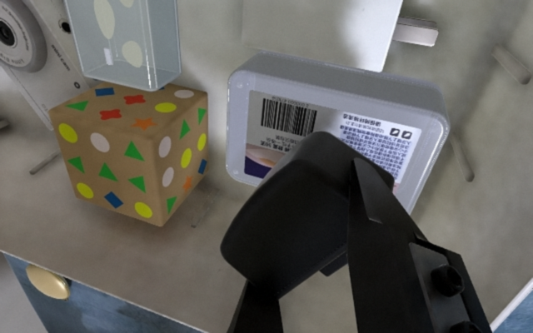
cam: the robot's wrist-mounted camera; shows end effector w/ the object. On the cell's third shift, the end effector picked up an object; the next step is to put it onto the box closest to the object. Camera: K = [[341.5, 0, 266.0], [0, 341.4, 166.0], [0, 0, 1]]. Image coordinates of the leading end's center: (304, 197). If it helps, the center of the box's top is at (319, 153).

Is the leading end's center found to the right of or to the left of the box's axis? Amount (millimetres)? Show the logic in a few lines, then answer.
Leading end at (304, 197), box at (319, 153)
Gap along the axis ≈ 31.5 mm
Pushed straight on, it lands at (321, 153)
Its miss has a component of 1.4 px to the right
Scale that way ≈ 2.31 px/mm
Offset = 1.4 / 2.31 = 0.6 mm
Final answer: Right, 0.6 mm
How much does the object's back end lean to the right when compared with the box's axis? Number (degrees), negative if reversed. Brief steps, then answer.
Leading end at (304, 197)
20 mm back along its center line: (285, 233)
If it were straight, that would be at (289, 236)
The difference has a component of 5.0 px to the left
At about 3.15 px/mm, that's 5.0 / 3.15 = 1.6 mm
Its back end leans asin(1.6 / 20) = 5° that way, so its leading end points to the right
Final answer: -5
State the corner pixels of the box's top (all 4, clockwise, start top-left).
(226, 66), (457, 117), (403, 231), (224, 178)
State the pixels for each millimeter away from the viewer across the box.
1.9
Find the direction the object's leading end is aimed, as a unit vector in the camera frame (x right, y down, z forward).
[0.39, -0.50, 0.77]
